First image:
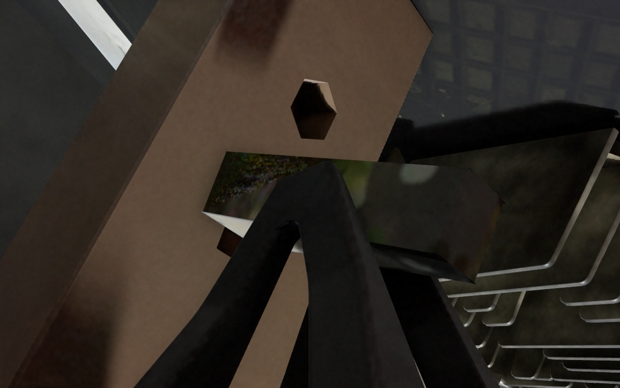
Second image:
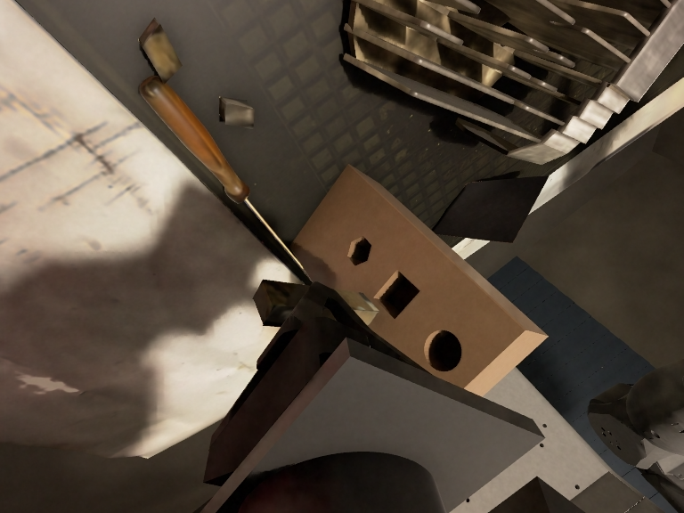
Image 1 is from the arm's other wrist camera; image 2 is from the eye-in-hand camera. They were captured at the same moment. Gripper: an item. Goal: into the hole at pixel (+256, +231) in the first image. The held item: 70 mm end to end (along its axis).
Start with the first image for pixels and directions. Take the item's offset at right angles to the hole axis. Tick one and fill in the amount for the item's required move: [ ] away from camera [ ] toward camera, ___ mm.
Away from camera, 17.8 mm
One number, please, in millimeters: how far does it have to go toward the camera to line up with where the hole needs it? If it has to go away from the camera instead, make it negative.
-17.8 mm
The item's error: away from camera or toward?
Toward the camera.
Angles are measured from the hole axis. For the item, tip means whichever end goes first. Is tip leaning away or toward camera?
away
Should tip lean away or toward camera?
toward
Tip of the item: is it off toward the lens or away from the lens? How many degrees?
Away from the lens, 3.8°
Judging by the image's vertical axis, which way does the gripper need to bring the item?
Down
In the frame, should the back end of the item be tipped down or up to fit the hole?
down
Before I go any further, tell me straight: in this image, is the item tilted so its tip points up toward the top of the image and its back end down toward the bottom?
No
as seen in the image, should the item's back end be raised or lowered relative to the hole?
it should be lowered.
